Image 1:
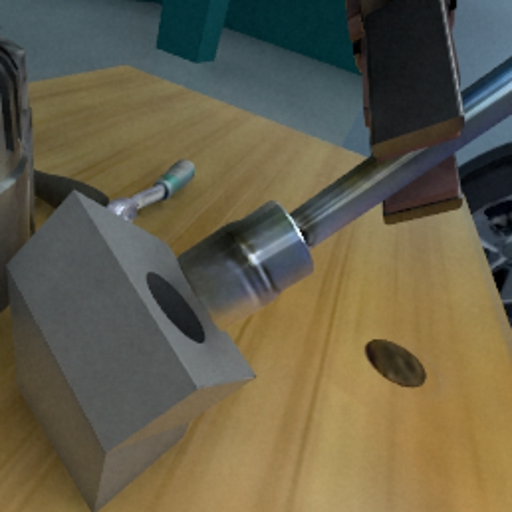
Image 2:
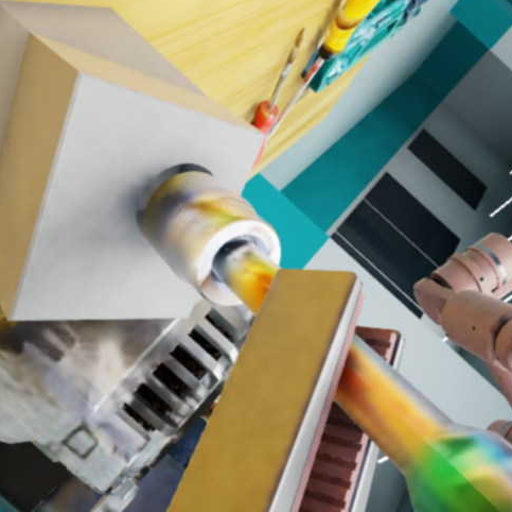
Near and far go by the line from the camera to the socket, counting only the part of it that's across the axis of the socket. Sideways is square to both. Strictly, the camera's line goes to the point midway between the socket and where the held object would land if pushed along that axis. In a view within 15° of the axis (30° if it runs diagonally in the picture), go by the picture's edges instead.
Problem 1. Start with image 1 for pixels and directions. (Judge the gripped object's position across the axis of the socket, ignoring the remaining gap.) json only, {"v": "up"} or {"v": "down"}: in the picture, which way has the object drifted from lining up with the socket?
{"v": "down"}
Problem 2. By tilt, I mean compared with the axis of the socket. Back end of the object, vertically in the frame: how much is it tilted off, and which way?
7°, down
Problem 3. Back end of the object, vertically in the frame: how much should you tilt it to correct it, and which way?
7°, up
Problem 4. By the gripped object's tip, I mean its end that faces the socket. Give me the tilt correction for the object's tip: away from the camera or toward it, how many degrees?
Away from the camera, 7°
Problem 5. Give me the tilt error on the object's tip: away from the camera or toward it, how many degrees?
Toward the camera, 7°
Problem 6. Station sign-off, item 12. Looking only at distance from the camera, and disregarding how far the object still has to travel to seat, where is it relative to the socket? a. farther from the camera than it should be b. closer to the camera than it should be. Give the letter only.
a
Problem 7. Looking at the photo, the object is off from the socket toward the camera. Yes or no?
No
